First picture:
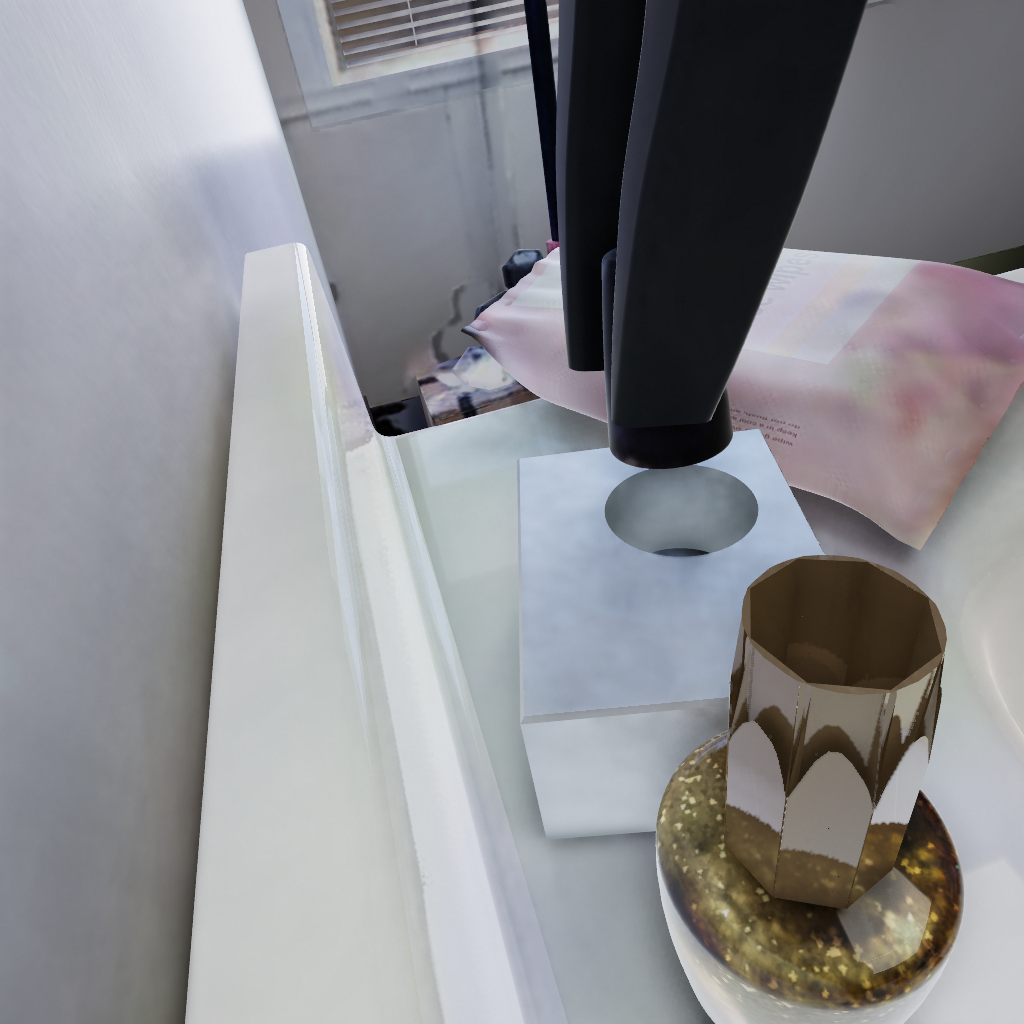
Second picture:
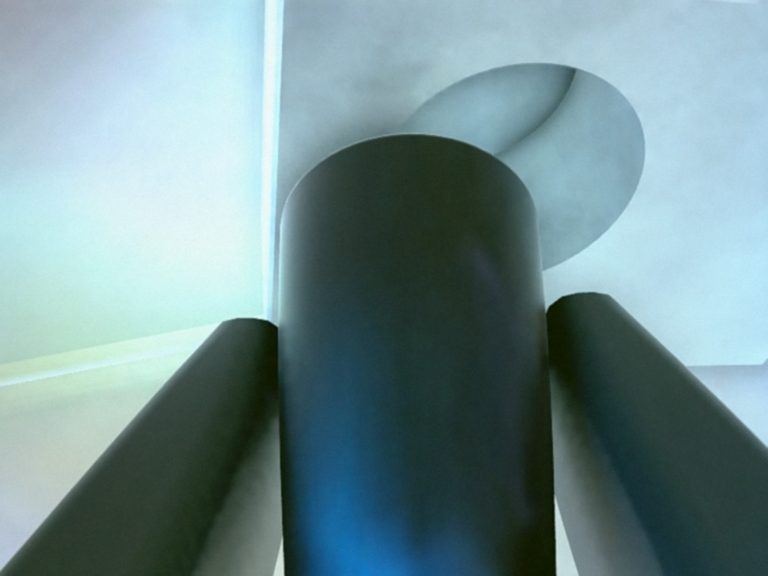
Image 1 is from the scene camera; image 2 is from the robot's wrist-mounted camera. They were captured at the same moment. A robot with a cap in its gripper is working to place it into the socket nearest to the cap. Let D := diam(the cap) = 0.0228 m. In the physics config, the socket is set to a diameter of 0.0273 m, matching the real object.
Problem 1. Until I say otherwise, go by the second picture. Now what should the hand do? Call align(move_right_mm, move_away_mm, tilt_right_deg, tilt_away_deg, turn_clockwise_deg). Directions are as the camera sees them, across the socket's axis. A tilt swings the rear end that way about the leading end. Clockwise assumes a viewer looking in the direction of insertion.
align(10.1, 4.7, 7, 0, 0)
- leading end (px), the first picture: (670, 441)
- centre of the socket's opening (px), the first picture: (679, 507)
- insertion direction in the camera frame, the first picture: [0.15, 0.79, 0.60]
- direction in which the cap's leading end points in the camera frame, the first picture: [0.20, 0.84, 0.50]
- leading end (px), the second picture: (408, 231)
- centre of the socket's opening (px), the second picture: (507, 186)
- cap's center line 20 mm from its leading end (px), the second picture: (414, 423)
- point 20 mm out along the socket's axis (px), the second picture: (563, 341)
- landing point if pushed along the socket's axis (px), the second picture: (397, 181)
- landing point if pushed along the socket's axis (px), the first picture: (670, 472)
